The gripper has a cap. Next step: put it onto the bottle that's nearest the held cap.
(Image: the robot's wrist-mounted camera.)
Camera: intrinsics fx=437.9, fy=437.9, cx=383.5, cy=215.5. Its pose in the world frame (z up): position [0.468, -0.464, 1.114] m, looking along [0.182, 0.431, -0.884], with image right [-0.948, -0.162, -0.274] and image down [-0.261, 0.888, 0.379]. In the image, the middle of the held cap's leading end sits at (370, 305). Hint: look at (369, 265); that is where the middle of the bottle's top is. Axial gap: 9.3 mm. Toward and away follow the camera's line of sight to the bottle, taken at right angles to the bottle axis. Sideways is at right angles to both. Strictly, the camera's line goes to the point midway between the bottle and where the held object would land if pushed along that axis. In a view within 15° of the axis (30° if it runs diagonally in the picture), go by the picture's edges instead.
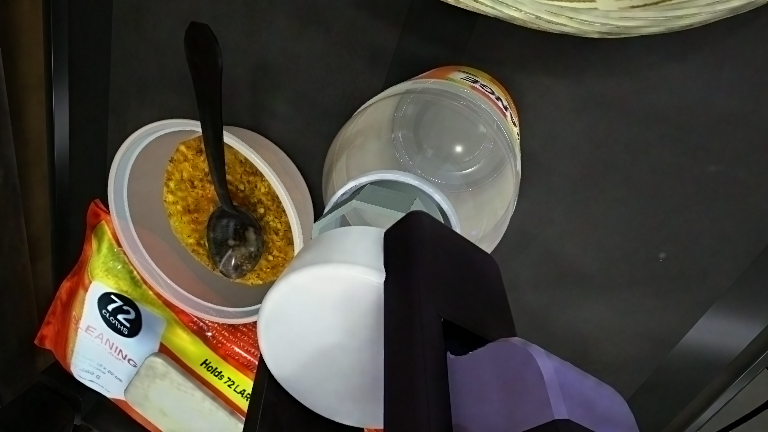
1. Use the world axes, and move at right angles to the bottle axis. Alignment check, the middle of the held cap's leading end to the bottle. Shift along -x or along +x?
+x

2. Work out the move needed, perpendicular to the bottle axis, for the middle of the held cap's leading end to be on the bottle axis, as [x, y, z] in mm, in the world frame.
[3.7, -2.6, 0.0]

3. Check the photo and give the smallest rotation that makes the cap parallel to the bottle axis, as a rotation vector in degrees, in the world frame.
[1, 3, 0]

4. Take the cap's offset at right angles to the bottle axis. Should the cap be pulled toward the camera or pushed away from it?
pulled

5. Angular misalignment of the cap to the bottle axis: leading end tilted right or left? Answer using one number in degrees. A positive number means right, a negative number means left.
-3.0

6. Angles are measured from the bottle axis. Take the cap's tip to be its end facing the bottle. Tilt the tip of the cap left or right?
Right

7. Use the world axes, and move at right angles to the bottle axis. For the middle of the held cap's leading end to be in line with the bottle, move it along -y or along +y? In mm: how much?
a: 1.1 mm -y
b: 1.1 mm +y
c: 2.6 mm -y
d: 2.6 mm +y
c

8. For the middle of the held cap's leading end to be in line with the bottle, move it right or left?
left

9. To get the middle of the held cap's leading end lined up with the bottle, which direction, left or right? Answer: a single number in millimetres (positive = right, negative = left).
-4.3

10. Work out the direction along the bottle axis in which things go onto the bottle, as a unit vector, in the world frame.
[0.00, 0.00, -1.00]

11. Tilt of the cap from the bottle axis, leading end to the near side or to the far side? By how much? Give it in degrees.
near side, 0.4°
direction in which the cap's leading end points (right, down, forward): [0.23, -0.41, 0.88]
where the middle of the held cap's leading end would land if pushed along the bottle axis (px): (384, 280)
